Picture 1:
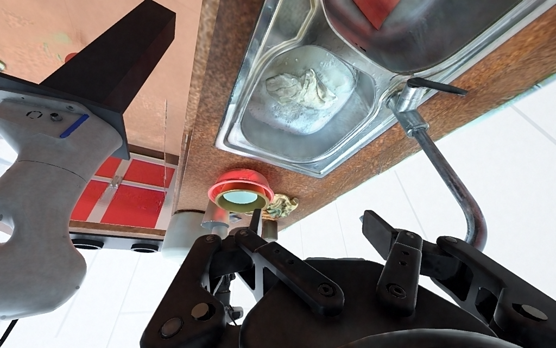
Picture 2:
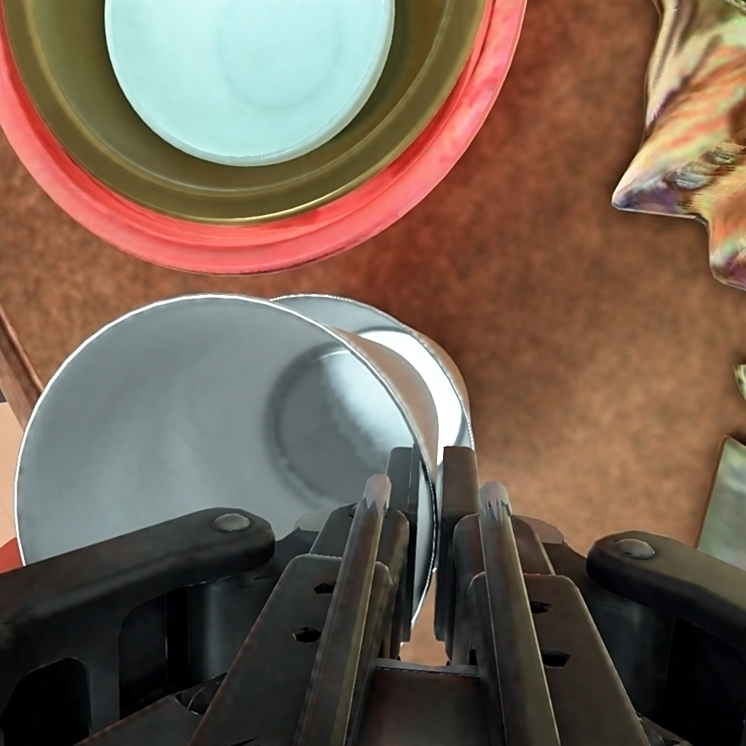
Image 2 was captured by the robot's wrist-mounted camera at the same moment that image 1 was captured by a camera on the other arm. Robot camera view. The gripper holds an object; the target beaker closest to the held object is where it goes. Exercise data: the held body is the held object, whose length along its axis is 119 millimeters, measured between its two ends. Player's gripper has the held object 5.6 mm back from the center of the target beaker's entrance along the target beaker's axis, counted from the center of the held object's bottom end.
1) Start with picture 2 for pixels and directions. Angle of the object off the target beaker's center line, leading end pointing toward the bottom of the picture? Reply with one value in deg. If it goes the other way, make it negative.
+1.1
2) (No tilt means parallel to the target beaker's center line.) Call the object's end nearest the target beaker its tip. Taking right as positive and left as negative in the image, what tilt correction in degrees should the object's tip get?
2.1°
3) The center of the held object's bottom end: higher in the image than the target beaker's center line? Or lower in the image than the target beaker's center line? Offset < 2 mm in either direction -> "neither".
Higher
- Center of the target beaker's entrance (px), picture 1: x=215, y=225
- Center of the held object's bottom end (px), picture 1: x=220, y=227
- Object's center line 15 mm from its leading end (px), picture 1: x=220, y=231
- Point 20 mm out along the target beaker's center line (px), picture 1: x=214, y=230
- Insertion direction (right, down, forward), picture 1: [-0.03, -0.83, 0.56]
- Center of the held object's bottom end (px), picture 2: x=350, y=426
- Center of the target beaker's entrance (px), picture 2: x=309, y=459
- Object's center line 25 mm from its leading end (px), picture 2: x=333, y=437
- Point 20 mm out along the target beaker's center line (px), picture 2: x=290, y=472
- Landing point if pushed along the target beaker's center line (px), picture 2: x=354, y=423
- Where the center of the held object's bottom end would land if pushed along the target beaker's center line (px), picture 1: x=220, y=226
